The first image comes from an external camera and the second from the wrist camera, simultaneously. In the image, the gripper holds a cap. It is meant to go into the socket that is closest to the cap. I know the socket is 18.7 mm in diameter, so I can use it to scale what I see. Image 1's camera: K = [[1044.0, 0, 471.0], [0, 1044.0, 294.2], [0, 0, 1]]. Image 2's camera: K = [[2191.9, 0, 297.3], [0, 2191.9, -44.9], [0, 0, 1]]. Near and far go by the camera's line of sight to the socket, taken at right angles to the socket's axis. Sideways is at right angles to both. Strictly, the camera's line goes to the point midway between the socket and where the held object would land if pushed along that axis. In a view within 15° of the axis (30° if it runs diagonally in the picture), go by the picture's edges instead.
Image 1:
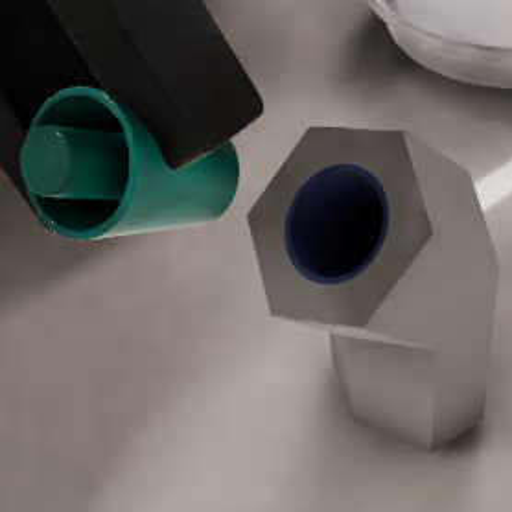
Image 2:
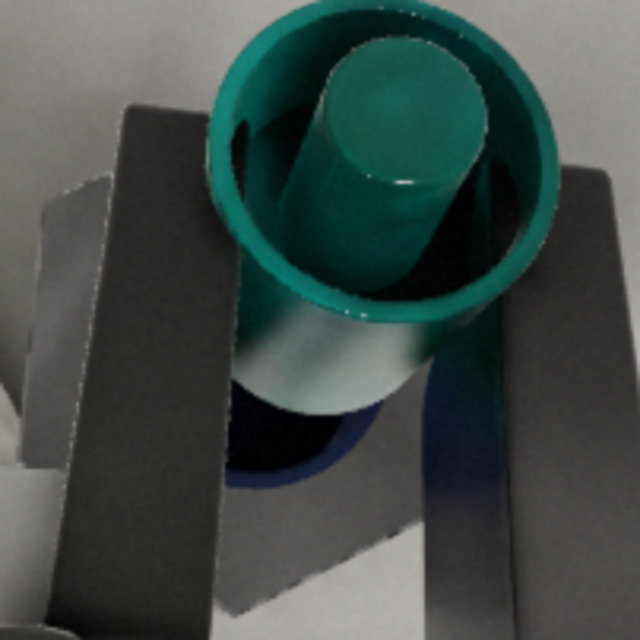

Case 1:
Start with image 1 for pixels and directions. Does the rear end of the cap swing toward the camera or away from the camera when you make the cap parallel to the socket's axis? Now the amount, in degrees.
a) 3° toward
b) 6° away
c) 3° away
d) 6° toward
b
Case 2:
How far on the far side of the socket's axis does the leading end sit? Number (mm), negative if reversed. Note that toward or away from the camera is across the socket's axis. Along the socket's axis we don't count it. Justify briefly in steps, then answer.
Leading end at x=198, y=172, socket at x=335, y=223
Gap along the axis ≈ 32.8 mm
Pushed straight in, it lands at x=326, y=226
Its miss has a component of 7.3 px away from the camera
Scale that way ≈ 4.71 px/mm
Offset = 7.3 / 4.71 = 1.5 mm
Answer: +1.5
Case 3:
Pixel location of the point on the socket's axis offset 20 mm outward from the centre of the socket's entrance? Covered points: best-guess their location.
x=263, y=192
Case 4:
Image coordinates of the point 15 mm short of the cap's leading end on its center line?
x=122, y=166
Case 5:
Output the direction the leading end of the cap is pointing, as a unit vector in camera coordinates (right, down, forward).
[0.42, -0.05, 0.90]
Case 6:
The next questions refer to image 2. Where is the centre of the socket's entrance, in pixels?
x=254, y=346
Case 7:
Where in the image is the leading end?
x=315, y=297
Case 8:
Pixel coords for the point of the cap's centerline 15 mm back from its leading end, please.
x=360, y=205
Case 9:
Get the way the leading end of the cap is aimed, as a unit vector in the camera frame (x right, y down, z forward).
[-0.16, 0.48, 0.86]
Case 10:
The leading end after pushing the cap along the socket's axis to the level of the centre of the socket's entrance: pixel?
x=279, y=352
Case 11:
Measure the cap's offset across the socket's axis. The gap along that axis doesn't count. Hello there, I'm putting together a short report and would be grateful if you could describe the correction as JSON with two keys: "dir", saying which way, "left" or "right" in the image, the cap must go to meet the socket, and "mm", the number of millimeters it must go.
{"dir": "left", "mm": 1.9}
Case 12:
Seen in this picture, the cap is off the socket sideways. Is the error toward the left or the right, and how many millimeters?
Toward the right, 1.9 mm
